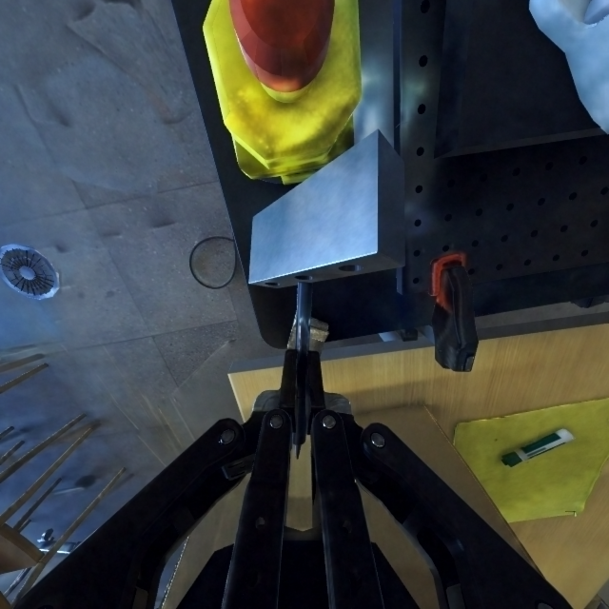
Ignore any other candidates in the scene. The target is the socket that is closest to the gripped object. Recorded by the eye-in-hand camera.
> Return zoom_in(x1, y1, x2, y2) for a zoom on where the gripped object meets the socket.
zoom_in(260, 270, 360, 370)
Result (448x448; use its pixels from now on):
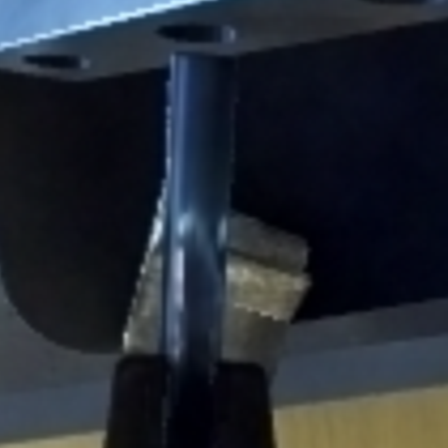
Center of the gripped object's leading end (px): (204, 54)
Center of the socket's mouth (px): (199, 33)
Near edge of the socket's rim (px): (199, 23)
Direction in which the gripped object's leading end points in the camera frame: [0.05, -0.99, -0.14]
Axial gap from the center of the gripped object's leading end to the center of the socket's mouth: 4.4 mm
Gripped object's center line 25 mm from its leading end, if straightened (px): (196, 252)
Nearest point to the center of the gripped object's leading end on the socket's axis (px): (198, 65)
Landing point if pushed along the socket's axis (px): (205, 20)

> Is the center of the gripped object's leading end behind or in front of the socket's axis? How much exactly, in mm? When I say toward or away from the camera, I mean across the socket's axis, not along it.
Hard to tell from this view: probably between 10.0 mm in front and 2.0 mm behind. A closer look or another angle would help.

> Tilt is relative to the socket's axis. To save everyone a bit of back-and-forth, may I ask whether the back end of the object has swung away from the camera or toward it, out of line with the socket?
Away

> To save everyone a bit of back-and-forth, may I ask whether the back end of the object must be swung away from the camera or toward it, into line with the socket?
Toward
